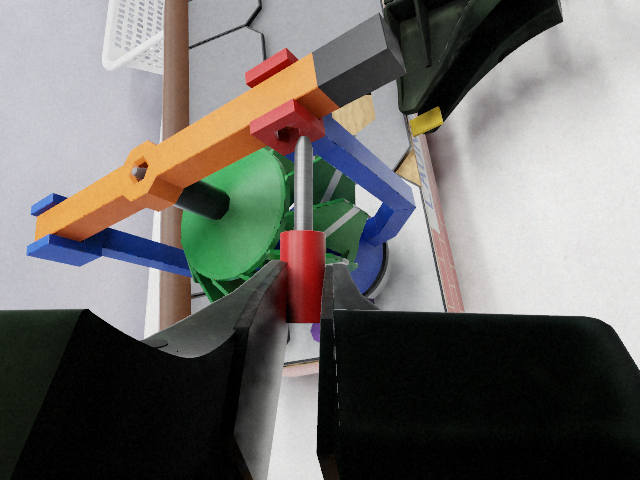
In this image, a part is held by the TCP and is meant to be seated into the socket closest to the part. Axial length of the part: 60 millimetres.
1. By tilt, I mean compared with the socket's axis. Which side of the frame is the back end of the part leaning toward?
Left

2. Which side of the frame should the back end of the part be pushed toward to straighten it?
Right

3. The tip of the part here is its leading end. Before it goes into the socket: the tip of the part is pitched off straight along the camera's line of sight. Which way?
Toward the lens

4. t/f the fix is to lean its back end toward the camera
true

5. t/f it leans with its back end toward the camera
false

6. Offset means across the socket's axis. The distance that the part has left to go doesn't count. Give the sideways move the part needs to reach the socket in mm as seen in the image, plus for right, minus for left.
-5 mm

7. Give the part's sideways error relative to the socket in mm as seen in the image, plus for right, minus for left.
+5 mm

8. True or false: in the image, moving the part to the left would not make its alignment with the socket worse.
True
